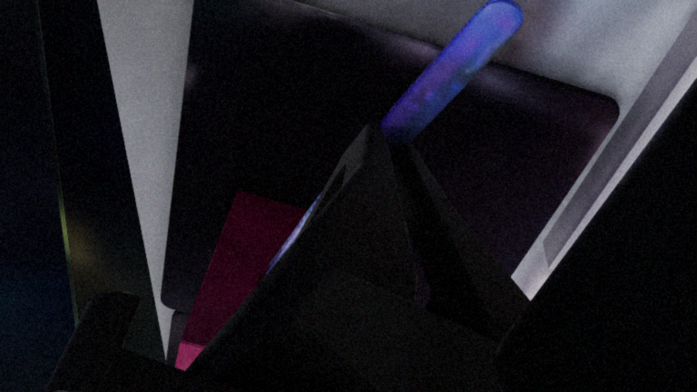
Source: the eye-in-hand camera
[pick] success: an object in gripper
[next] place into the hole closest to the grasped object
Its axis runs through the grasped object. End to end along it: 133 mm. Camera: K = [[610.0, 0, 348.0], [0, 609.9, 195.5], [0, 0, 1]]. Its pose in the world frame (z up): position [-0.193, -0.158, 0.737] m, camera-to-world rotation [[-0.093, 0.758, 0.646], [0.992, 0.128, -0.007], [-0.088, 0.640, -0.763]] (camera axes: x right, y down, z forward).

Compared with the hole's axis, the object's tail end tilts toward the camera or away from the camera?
Toward
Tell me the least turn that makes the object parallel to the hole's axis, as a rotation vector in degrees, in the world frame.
[-2, -10, 14]
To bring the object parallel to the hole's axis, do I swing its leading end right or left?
Right
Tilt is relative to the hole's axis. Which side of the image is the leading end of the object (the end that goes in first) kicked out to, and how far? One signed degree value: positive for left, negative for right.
14.4°
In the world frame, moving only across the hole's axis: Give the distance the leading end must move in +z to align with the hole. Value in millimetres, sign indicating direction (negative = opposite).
3
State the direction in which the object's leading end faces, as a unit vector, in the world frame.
[0.89, -0.43, -0.17]
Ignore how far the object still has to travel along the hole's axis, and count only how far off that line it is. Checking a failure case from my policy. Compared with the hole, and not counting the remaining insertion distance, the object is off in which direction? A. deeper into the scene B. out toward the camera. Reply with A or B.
A
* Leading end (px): [268, 269]
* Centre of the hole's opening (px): [266, 280]
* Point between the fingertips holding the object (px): [378, 146]
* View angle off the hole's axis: 40.7°
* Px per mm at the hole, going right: 2.7
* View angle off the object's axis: 34.8°
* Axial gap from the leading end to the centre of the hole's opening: 2 mm
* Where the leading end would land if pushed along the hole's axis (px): [266, 273]
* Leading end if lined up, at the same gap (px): [267, 276]
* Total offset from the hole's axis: 3 mm
